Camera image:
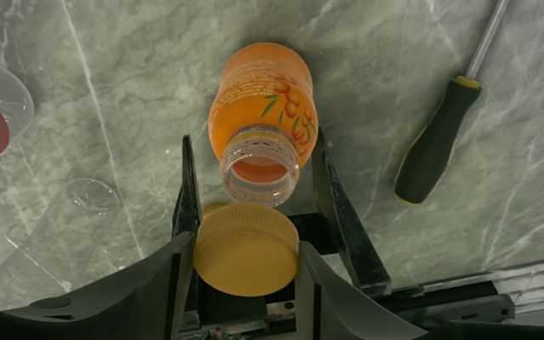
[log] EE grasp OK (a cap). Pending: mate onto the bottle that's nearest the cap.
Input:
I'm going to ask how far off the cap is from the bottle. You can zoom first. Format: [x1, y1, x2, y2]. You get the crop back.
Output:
[150, 100, 340, 290]
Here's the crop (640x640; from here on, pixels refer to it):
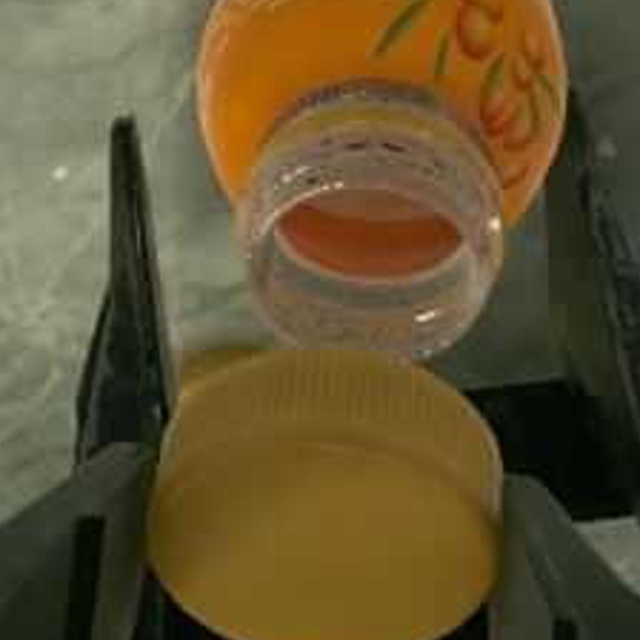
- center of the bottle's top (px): (367,281)
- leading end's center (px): (332,473)
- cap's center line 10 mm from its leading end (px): (324,539)
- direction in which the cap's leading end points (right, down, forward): [0.04, -0.59, 0.81]
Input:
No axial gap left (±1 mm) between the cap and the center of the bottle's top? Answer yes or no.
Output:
no
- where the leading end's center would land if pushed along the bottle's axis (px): (350,289)
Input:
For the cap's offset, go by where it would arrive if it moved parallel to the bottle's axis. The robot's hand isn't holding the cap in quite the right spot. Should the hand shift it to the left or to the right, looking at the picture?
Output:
It should shift it to the right.
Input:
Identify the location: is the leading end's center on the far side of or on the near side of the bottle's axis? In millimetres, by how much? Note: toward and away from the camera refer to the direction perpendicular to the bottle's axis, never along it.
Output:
1.8 mm to the far side
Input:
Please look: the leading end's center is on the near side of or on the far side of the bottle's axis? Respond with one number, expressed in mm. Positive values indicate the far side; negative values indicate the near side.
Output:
+1.8
